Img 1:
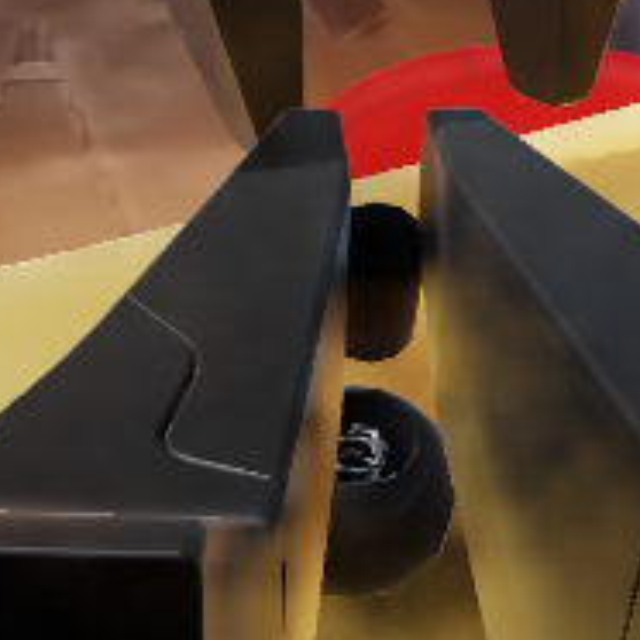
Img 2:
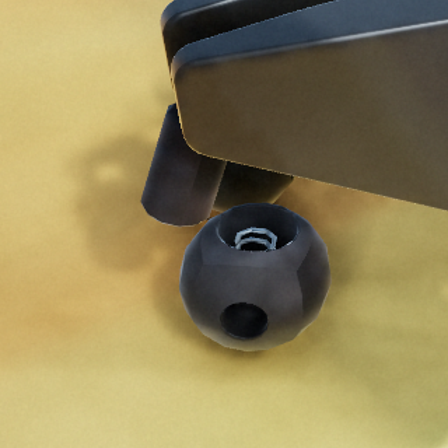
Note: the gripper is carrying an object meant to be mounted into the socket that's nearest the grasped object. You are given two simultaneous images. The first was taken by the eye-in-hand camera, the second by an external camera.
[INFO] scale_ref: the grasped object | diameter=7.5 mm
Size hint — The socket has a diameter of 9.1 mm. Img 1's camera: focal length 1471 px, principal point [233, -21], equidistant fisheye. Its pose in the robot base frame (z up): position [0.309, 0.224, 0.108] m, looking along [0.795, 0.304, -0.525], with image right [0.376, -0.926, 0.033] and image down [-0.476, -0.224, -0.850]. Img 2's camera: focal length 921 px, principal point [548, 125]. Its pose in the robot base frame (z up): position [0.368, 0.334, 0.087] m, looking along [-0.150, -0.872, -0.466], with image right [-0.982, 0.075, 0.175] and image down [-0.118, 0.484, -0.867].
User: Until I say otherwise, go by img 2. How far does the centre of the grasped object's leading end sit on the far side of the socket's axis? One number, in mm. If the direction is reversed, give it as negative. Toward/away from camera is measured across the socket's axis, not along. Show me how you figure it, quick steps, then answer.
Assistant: Img 2: bottom at [175, 208], socket at [258, 227]
Img 1: bottom at [368, 325], socket at [359, 435]
Let g be the gap along the axis, d the offset away from img 2's camera, and s the offset to the right in img 2
s ≈ -9.2 mm
In img 2 it looks 2.2 mm out along the axis: 0.81 g + 0.58 d + 0.03 s = 2.2
In img 1 it looks -0.5 mm across the axis (right is positive): 1.0 d = -0.5
Solving: g = 3.4 mm, d = -0.5 mm
Final answer: -0.5
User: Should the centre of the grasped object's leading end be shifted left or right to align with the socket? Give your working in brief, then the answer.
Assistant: Bottom at [175, 208], socket at [258, 227]
Gap along the axis ≈ 3.3 mm
Pushed straight in, it lands at [175, 231]
Its miss has a component of 82.7 px left
Scale that way ≈ 8.98 px/mm
Offset = 82.7 / 8.98 = 9.2 mm
Final answer: right
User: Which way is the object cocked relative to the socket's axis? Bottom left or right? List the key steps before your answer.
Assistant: Bottom at [175, 208]
10 mm back along its center line: [197, 135]
If it were straight, that would be at [174, 132]
The difference has a component of 23.4 px right
At about 9.75 px/mm, that's 23.4 / 9.75 = 2.4 mm
Its upper end leans asin(2.4 / 10) = 14° that way, so its bottom points left
Final answer: left
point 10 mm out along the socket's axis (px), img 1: [371, 349]
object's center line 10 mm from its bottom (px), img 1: [376, 258]
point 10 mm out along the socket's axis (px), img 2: [261, 156]
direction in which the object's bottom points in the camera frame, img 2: [-0.40, 0.84, 0.38]
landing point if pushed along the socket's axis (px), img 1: [364, 353]
